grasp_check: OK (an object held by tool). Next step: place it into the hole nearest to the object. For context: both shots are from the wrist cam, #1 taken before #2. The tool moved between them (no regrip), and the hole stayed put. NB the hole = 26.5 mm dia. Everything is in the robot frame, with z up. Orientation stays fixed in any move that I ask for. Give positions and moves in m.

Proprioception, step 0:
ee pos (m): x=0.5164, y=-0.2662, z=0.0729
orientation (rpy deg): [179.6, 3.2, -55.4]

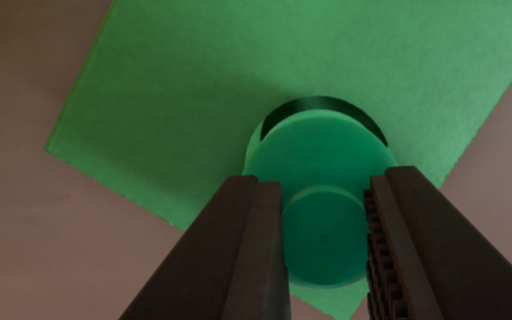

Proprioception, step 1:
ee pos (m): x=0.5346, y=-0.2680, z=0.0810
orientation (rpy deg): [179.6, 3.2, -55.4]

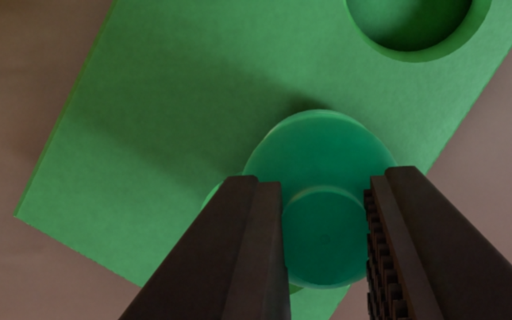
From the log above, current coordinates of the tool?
x=0.5346, y=-0.2680, z=0.0810
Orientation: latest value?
[179.6, 3.2, -55.4]
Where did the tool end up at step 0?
x=0.5164, y=-0.2662, z=0.0729
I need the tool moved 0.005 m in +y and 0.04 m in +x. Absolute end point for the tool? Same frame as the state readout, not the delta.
x=0.5746, y=-0.2630, z=0.0810
